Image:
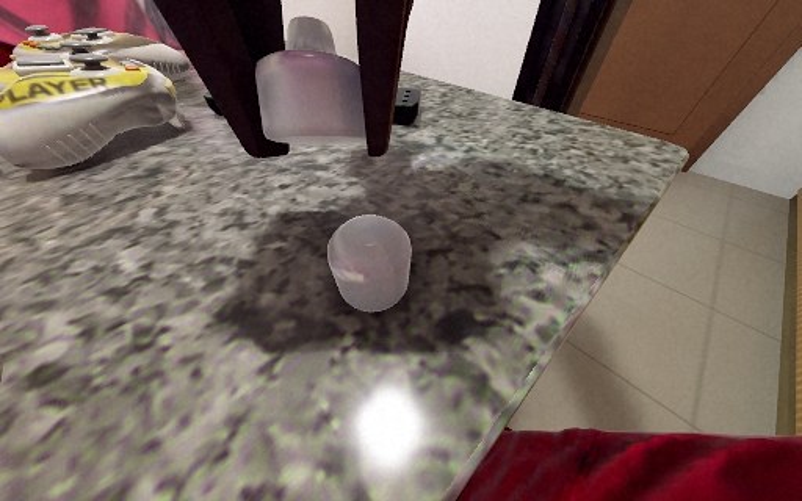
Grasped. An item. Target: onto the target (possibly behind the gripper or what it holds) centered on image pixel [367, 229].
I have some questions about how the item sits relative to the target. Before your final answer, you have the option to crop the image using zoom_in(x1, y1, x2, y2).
zoom_in(100, 0, 510, 410)
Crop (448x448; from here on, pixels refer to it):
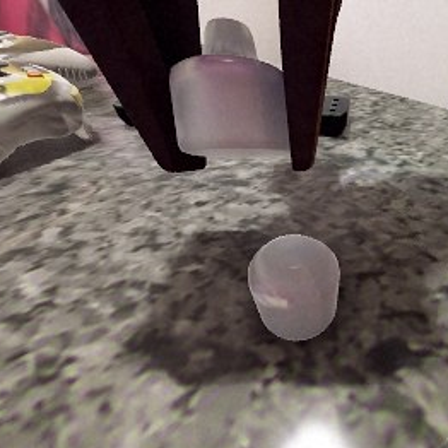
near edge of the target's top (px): [296, 270]
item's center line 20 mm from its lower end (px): [229, 33]
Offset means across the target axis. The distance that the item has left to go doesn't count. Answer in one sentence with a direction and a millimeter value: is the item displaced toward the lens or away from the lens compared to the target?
It is displaced 4 mm toward the lens.
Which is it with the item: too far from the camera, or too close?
Too close to the camera, 4 mm.
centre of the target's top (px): [291, 250]
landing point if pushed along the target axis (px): [266, 262]
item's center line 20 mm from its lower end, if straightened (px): [212, 21]
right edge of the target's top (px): [319, 245]
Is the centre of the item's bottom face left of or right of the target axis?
left
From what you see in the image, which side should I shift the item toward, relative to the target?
The right
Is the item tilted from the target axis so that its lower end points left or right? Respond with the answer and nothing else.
left
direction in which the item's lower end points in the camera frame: [0.02, 0.94, 0.33]
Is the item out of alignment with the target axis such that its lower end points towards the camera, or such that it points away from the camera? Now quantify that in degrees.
towards, 27.3°
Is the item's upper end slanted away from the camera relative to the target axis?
yes
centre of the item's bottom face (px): [242, 154]
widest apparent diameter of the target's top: 57 px
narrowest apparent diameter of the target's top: 38 px
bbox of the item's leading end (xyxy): [180, 148, 298, 158]
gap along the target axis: 31 mm
